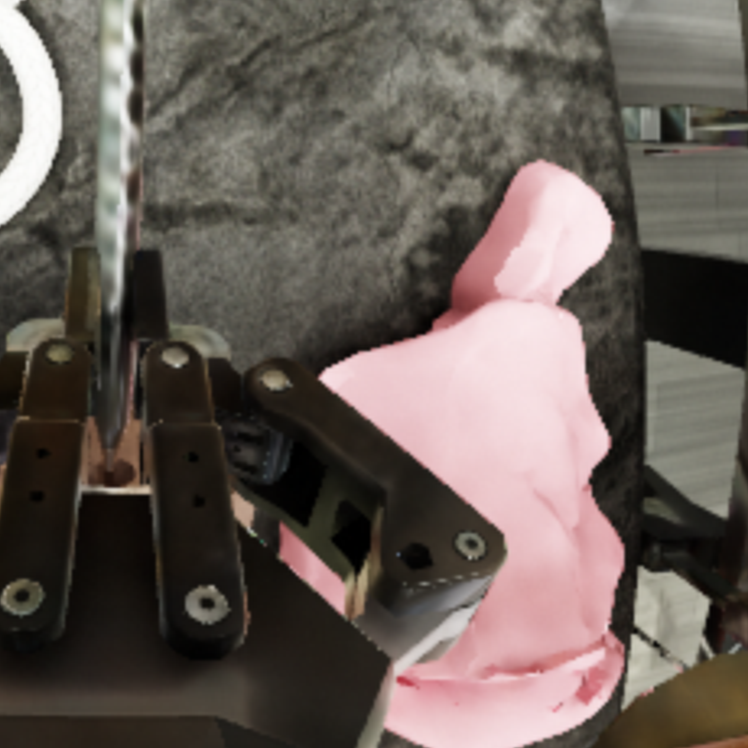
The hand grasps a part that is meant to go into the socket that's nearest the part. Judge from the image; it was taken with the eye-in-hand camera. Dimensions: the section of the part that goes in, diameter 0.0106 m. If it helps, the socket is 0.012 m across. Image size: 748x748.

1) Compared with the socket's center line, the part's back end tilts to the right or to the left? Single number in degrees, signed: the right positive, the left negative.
1.2

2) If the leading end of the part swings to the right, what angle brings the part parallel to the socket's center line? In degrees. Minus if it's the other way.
1.2
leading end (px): [108, 469]
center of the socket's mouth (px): [114, 472]
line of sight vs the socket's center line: 48.7°
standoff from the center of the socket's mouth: 2.8 mm
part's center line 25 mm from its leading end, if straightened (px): [109, 395]
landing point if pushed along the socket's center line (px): [108, 477]
